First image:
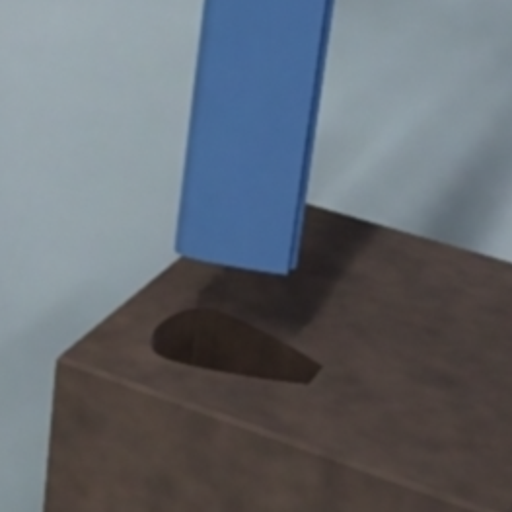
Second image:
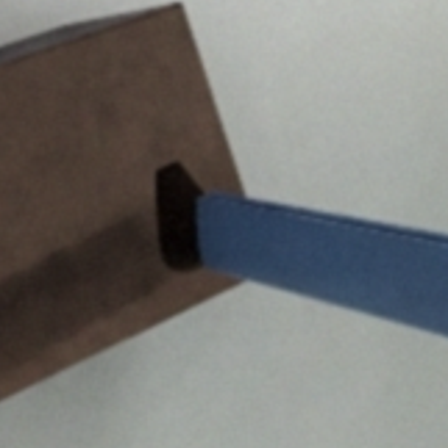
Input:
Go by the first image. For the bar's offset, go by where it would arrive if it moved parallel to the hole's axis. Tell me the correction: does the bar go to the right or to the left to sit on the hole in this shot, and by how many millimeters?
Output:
To the right, 1.5 millimeters

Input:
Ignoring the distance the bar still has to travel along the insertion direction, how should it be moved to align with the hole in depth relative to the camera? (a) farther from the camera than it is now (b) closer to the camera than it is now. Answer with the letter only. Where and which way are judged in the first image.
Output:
b

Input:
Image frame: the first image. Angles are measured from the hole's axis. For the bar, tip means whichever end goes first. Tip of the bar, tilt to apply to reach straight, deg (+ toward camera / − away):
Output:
-7.2°

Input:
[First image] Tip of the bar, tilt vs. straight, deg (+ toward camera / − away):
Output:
7.2°
